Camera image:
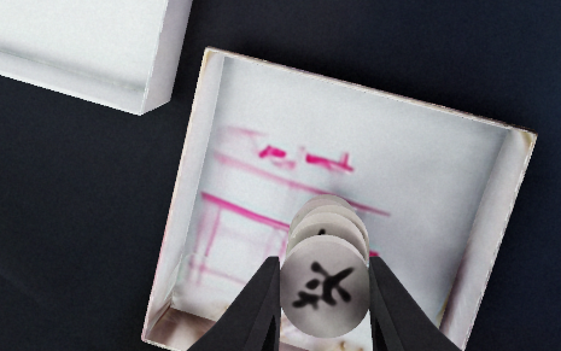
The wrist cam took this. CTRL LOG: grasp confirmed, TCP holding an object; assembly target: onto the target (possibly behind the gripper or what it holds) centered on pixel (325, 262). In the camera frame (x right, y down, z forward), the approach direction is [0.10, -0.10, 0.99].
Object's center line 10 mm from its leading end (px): (324, 289)
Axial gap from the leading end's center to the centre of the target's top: 6 mm

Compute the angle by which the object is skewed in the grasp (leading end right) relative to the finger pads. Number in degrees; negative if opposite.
0.1
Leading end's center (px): (324, 278)

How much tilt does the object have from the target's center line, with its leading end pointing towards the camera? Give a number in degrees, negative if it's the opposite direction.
-10.2

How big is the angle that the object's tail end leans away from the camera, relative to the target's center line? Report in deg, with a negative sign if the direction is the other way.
-10.2
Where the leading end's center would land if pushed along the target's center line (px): (325, 269)

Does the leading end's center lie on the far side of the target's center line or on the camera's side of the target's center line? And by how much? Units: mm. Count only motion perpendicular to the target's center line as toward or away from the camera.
2 mm to the far side

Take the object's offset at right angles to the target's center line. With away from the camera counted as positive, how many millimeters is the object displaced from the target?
2 mm
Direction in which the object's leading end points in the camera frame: [0.06, 0.08, 0.99]
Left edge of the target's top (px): (284, 257)
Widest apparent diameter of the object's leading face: 90 px
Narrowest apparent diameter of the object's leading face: 86 px
